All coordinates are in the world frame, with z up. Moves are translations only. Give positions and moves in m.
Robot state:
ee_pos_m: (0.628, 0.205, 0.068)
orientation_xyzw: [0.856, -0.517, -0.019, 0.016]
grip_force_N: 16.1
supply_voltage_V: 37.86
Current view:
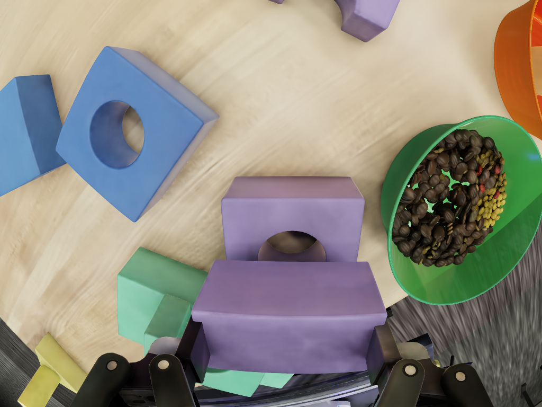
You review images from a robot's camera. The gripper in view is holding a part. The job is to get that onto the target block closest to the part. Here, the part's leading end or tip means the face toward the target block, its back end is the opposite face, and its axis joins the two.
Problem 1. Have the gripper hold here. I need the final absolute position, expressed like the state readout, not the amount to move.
(0.628, 0.205, 0.068)
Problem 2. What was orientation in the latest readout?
[0.856, -0.517, -0.019, 0.016]
